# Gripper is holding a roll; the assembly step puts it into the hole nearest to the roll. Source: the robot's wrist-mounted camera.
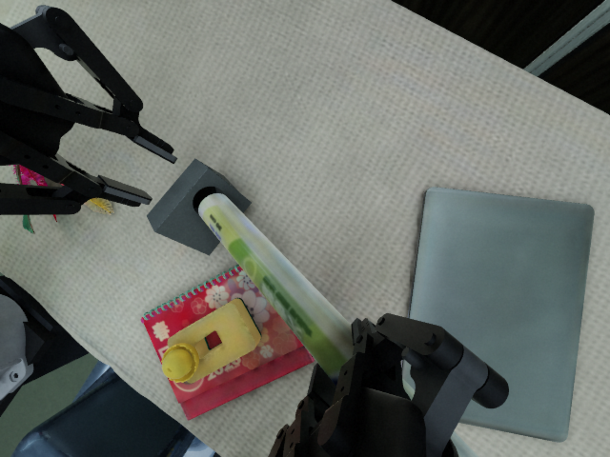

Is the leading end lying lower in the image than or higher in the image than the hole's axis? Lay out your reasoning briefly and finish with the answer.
Leading end at [213, 206], hole at [210, 202]
Gap along the axis ≈ 4.3 mm
Pushed straight in, it lands at [212, 205]
Its miss has a component of 3.5 px toward the bottom of the picture
Scale that way ≈ 0.77 px/mm
Offset = 3.5 / 0.77 = 4.5 mm
So: Lower
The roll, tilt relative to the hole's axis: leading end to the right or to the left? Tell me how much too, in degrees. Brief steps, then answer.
Leading end at [213, 206]
50 mm back along its center line: [235, 231]
If it were straight, that would be at [232, 223]
The difference has a component of 2.4 px to the right
At about 0.94 px/mm, that's 2.4 / 0.94 = 2.6 mm
Its rear end leans asin(2.6 / 50) = 3° that way, so its leading end points to the left
So: Left, 3°
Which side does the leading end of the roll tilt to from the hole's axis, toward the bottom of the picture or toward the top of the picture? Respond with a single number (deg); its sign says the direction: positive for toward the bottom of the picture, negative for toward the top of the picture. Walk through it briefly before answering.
Leading end at [213, 206]
50 mm back along its center line: [235, 231]
If it were straight, that would be at [232, 223]
The difference has a component of 9.3 px toward the bottom of the picture
At about 0.8 px/mm, that's 9.3 / 0.8 = 11.6 mm
Its rear end leans asin(11.6 / 50) = 13° that way, so its leading end points toward the top of the picture
So: -13
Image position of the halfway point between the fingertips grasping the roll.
[345, 353]
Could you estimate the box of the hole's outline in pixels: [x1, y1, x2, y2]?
[192, 186, 226, 217]
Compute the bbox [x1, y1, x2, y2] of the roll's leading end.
[197, 192, 228, 219]
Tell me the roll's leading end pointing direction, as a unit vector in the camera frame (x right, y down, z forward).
[-0.67, -0.59, 0.46]
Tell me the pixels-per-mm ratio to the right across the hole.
0.9
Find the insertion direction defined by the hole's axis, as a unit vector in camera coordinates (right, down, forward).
[-0.65, -0.42, 0.63]
